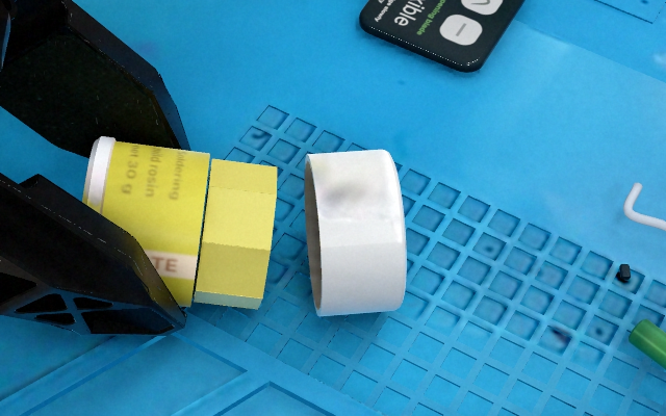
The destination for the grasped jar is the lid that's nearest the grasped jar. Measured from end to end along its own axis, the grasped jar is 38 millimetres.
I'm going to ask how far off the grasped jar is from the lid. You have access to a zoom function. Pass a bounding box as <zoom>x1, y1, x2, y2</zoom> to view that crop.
<zoom>40, 110, 330, 400</zoom>
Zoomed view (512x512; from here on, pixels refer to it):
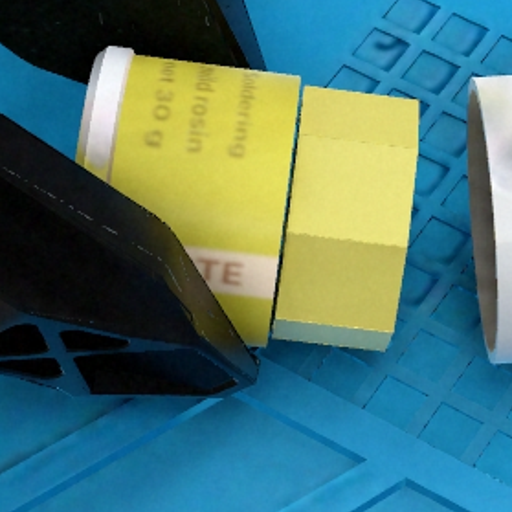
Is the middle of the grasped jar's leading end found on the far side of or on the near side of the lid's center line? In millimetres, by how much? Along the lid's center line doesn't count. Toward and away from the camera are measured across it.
Hard to tell from this view: probably between 9.0 mm to the near side and 3.0 mm to the far side. I'd look again from closer, or from another side.
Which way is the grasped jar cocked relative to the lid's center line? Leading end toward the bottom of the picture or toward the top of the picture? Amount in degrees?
11 deg down
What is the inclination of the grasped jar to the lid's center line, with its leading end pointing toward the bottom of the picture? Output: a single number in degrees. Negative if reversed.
11
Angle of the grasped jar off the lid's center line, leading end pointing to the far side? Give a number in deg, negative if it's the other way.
1
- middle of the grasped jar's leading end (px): (402, 226)
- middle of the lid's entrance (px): (481, 220)
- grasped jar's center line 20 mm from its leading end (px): (235, 205)
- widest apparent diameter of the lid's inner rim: 264 px
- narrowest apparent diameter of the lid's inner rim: 22 px
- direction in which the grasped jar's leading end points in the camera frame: [0.99, 0.13, 0.10]
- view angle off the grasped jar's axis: 87 deg
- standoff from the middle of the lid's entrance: 9.6 mm
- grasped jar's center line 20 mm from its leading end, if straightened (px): (234, 238)
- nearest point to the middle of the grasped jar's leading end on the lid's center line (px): (402, 226)
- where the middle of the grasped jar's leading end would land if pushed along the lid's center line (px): (481, 220)
